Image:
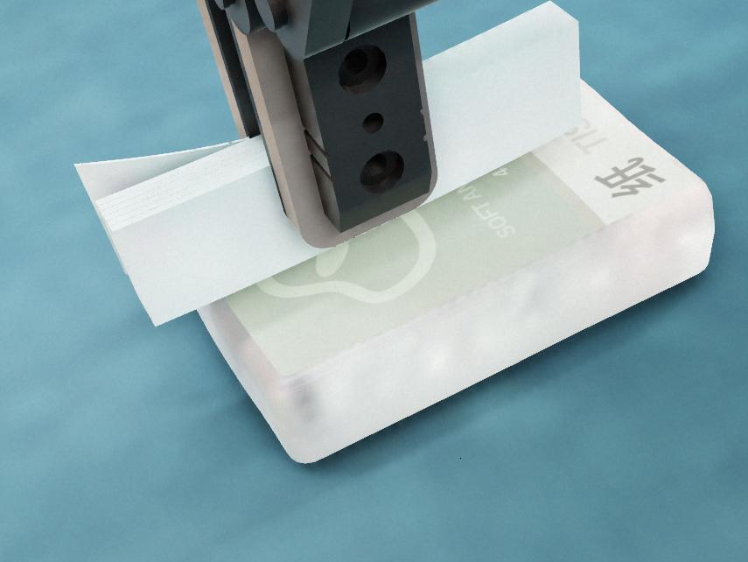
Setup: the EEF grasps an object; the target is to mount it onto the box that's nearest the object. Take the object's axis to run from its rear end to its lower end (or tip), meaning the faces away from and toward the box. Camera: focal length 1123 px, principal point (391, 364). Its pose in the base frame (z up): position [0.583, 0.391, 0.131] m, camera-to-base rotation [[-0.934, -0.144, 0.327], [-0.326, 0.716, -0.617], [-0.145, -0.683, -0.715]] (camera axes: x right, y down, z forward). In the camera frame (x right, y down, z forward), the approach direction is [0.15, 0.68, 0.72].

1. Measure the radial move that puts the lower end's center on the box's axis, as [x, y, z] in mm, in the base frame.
[-6.3, -9.2, 0.0]
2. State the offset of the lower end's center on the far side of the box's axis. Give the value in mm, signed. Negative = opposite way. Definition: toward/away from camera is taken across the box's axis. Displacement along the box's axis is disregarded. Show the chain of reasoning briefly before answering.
Lower end at (362, 204), box at (421, 188)
Gap along the axis ≈ 3.4 mm
Pushed straight on, it lands at (366, 221)
Its miss has a component of 21.6 px towards the camera
Scale that way ≈ 3.87 px/mm
Offset = 21.6 / 3.87 = 5.6 mm
Answer: -5.6
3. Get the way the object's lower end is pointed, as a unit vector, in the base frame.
[0.01, -0.03, -1.00]
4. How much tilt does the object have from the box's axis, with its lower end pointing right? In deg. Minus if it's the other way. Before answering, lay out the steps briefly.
Lower end at (362, 204)
10 mm back along its center line: (351, 153)
If it were straight, that would be at (352, 151)
The difference has a component of 0.6 px left
At about 6.68 px/mm, that's 0.6 / 6.68 = 0.1 mm
Its rear end leans asin(0.1 / 10) = 1° that way, so its lower end points right
Answer: +1
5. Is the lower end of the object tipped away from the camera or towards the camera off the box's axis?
away
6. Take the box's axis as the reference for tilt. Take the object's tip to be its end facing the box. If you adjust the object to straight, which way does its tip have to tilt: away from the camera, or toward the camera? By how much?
Toward the camera, 2 degrees
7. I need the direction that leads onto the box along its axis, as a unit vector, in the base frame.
[0.00, 0.00, -1.00]
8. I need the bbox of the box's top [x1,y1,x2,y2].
[160, 43, 707, 380]
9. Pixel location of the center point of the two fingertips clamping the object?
(336, 151)
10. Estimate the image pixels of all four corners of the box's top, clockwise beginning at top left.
(160, 200), (532, 43), (707, 176), (275, 380)
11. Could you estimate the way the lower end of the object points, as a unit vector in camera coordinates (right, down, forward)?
[0.15, 0.66, 0.74]
